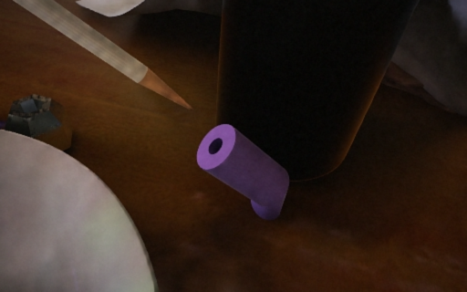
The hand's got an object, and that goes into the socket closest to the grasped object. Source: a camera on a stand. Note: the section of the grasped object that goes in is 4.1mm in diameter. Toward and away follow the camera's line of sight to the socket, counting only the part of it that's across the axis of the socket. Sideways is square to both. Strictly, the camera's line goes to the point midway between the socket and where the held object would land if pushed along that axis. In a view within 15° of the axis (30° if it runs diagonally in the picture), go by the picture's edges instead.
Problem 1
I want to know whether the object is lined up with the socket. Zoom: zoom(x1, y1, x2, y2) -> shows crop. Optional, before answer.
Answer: zoom(90, 30, 270, 210)
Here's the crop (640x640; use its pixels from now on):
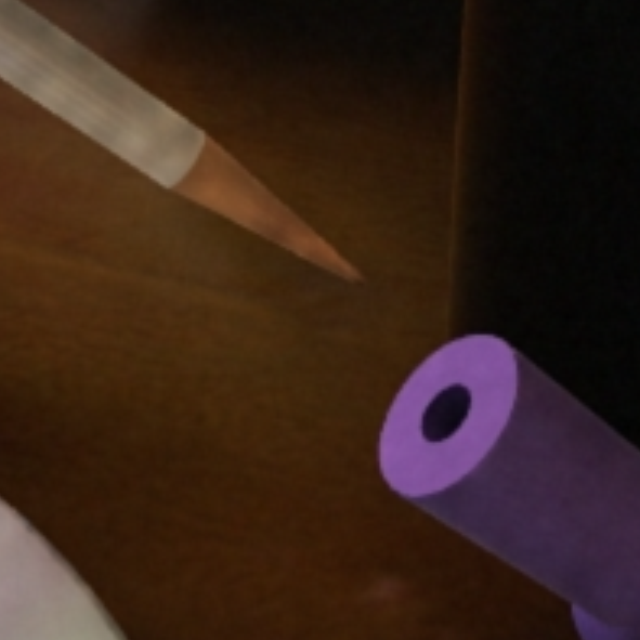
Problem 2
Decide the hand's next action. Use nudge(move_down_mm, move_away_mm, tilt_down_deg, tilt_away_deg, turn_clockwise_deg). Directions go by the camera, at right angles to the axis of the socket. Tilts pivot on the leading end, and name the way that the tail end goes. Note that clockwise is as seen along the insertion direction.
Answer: nudge(5.8, 3.6, -3, -3, 0)
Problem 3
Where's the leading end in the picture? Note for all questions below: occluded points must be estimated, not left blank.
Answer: (365, 283)
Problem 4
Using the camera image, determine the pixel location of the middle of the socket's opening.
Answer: (445, 413)
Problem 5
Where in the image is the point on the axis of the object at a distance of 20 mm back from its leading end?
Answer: (193, 164)
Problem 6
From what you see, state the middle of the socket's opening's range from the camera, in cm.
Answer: 12.7 cm
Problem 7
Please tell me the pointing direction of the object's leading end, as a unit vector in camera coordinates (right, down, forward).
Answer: [0.68, 0.45, 0.58]
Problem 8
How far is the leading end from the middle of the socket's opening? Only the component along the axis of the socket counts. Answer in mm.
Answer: 20 mm
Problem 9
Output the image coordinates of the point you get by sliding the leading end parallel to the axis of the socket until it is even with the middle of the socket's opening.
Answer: (493, 382)
